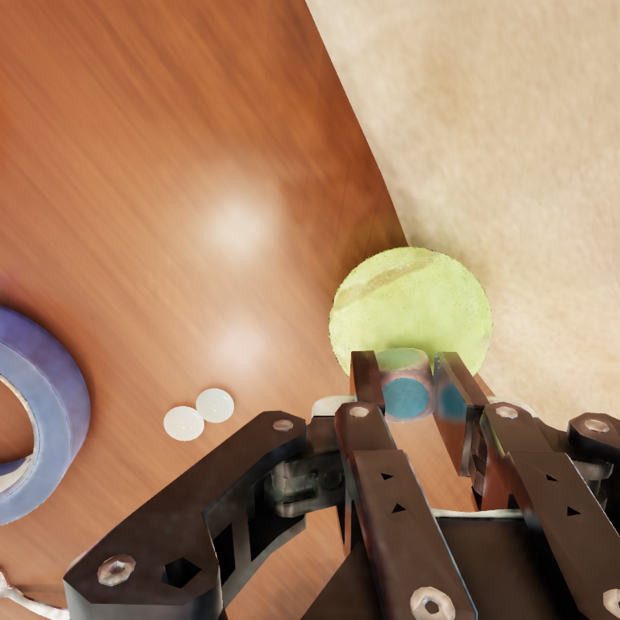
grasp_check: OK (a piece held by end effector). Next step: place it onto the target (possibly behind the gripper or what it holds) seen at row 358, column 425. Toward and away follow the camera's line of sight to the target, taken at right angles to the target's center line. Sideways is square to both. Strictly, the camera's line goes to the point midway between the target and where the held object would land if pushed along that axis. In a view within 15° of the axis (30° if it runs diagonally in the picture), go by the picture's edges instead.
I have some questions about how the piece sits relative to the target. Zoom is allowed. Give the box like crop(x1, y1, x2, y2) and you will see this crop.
crop(310, 290, 490, 470)
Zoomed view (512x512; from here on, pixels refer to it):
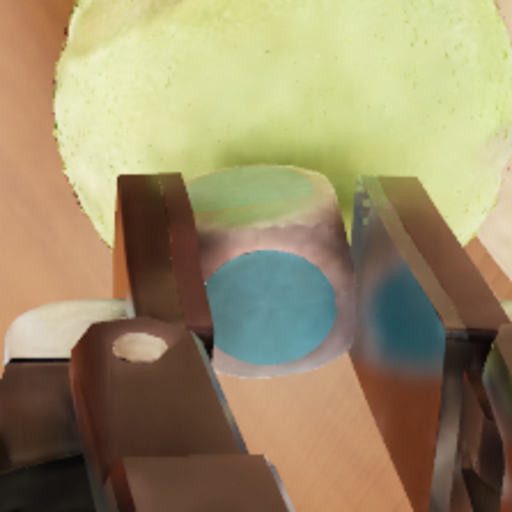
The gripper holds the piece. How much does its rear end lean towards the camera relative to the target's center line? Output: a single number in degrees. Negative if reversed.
6
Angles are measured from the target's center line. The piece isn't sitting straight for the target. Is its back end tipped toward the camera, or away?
Toward
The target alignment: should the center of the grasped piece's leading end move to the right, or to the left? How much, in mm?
right, 10.9 mm
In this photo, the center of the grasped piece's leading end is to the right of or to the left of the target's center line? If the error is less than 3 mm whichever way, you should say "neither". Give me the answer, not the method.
left
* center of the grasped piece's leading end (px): (247, 232)
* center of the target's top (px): (328, 195)
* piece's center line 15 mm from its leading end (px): (265, 281)
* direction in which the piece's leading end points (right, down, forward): [0.02, -0.25, 0.97]
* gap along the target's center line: 1.2 mm
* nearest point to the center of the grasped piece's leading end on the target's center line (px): (330, 199)
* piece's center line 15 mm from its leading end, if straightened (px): (269, 294)
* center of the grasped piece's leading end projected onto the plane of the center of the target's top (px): (245, 228)
